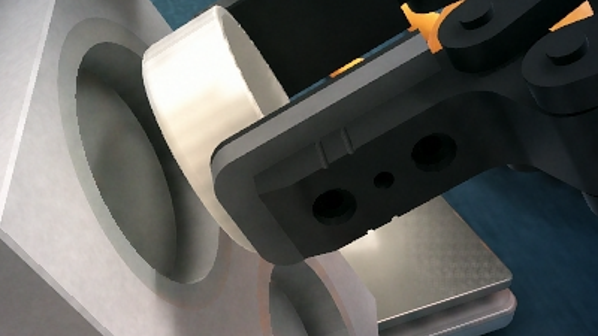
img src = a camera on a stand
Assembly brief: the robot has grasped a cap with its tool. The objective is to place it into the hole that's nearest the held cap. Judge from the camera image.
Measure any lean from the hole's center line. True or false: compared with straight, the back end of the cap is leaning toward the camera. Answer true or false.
false

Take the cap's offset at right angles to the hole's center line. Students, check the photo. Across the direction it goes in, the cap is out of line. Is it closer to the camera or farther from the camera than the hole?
Farther

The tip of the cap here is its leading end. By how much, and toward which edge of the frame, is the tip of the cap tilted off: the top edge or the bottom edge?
7° toward the bottom edge

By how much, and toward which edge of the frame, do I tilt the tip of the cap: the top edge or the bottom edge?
7° toward the top edge

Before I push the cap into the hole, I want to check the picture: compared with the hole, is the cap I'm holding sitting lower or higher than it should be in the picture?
lower

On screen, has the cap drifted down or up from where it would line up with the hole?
Down

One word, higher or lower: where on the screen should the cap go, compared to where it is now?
higher
